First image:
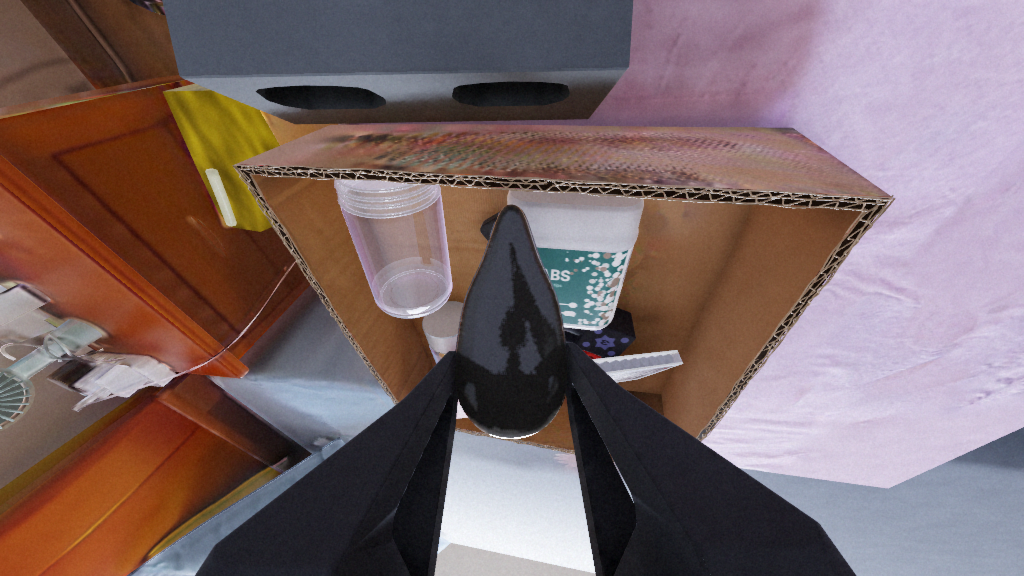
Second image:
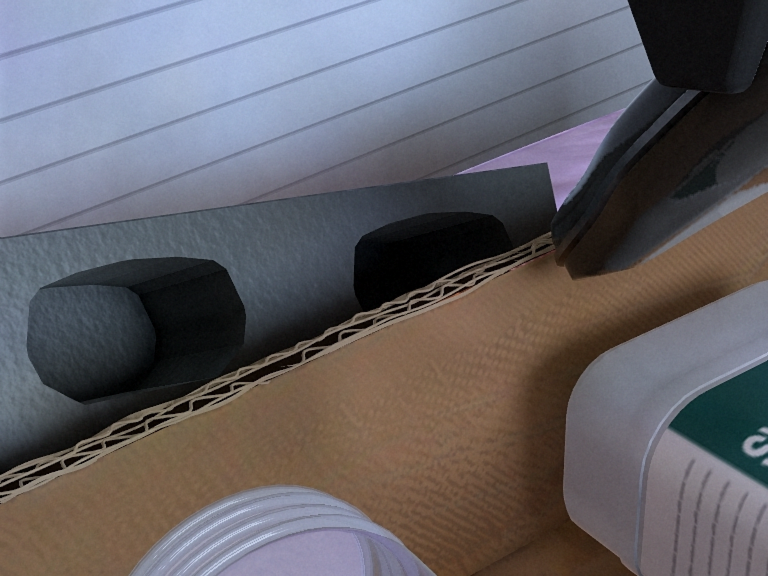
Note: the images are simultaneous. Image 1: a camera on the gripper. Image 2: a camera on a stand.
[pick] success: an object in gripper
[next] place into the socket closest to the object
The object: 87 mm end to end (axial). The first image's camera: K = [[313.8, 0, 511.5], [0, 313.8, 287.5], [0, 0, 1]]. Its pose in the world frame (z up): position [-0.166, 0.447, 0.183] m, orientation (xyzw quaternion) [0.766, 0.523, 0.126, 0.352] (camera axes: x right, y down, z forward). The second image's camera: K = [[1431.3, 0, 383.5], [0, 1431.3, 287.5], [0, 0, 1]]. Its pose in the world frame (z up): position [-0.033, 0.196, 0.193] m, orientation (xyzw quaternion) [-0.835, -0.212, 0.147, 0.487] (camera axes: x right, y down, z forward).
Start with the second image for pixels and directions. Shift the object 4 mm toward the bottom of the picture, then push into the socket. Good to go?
Not yet. That move goes the wrong way. Swing the object's back end 19 deg toward the bottom of the picture, pivoting on its leading end. Shift the object 4 mm toward the top of the picture. Then guide it straight in.
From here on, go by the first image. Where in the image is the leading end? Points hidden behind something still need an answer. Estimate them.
(511,205)
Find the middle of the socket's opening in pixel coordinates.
(510,95)
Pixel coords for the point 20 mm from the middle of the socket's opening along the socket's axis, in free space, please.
(511,156)
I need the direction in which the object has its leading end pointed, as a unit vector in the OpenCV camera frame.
[0.00, -1.00, 0.09]
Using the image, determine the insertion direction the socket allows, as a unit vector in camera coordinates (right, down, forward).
[-0.01, -0.97, -0.23]
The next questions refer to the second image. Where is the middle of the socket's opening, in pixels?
(438,269)
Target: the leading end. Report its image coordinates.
(565,260)
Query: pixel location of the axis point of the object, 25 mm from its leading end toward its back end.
(651,192)
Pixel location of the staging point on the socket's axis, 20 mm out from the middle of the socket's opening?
(502,254)
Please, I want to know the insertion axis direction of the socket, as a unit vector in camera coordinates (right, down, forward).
[-0.56, 0.13, 0.82]
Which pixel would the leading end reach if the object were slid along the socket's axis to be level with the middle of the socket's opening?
(441,288)
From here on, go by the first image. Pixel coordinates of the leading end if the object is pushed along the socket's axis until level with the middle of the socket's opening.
(510,98)
